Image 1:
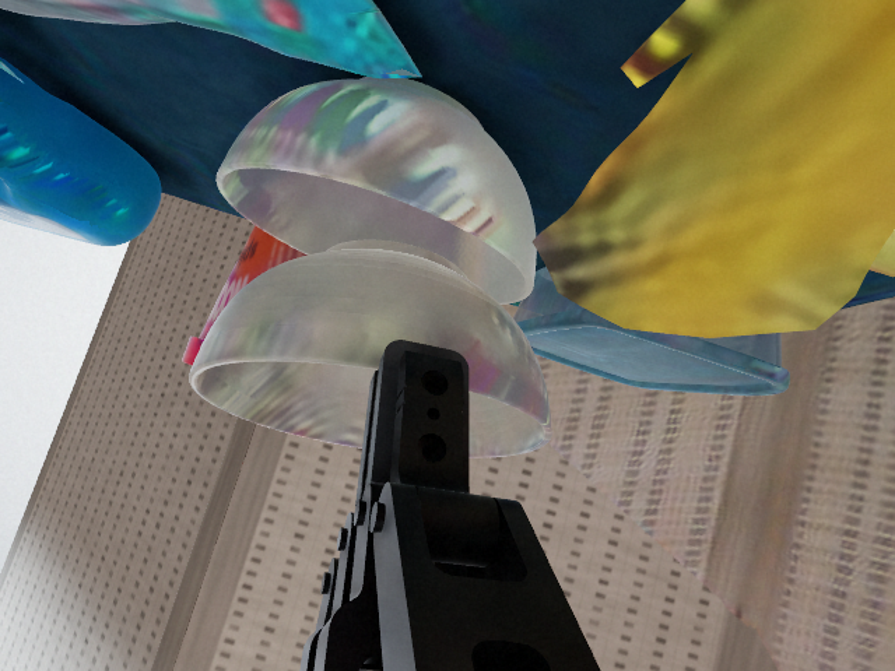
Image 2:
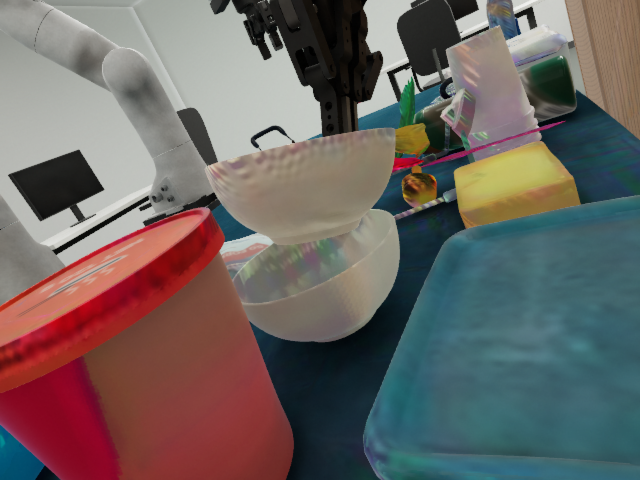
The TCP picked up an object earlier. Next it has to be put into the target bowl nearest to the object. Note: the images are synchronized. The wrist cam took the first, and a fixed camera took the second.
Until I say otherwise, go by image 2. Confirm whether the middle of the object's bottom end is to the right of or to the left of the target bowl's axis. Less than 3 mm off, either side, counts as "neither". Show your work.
Leading end at (316,235), target bowl at (308,251)
Gap along the axis ≈ 9.4 mm
Pushed straight in, it lands at (322,247)
Its miss has a component of 14.8 px right
Scale that way ≈ 1.5 px/mm
Offset = 14.8 / 1.5 = 9.9 mm
=> Right
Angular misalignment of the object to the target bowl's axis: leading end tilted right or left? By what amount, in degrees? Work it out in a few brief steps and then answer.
Leading end at (316,235)
50 mm back along its center line: (298,159)
If it were straight, that would be at (283,165)
The difference has a component of 17.2 px right
At about 1.58 px/mm, that's 17.2 / 1.58 = 10.9 mm
Its tail end leans asin(10.9 / 50) = 13° that way, so its leading end points left
=> Left, 13°
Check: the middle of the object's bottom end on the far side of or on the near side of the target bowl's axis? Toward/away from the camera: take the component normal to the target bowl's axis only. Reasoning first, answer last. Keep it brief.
Image 2: leading end at (316,235), target bowl at (308,251)
Image 1: leading end at (397,278), target bowl at (378,247)
Let g be the gap along the axis, d the offset away from image 2's camera, and s the offset to the right in image 2
s ≈ 9.8 mm
In image 2 it looks 7.5 mm out along the axis: 0.95 g + 0.32 d - 0.01 s = 7.5
In image 1 it looks 10.5 mm across the axis (right is positive): -0.56 d + 0.83 s = 10.5
Solving: g = 9.4 mm, d = -4.2 mm
=> Near side
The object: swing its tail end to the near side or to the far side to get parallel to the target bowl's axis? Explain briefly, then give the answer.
If it were straight, the object would be seen about 73° from end-on
It's seen about 83° from end-on
Its tail end leans 83 - 73 = 10° to the far side, so its leading end points to the near side
=> Near side
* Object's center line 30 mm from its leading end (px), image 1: (383,350)
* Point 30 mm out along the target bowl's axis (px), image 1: (354,321)
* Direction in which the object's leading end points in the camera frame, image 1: [0.14, -0.92, 0.38]
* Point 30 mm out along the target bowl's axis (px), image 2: (288,212)
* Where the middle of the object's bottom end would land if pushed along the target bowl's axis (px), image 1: (404,255)
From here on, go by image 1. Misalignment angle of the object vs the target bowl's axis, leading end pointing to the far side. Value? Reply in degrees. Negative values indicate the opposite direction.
15
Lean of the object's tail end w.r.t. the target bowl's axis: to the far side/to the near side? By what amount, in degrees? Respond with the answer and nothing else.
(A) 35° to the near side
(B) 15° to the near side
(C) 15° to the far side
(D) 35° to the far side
B
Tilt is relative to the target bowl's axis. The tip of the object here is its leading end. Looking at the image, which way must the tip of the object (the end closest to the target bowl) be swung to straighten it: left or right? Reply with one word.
right
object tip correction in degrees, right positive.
5
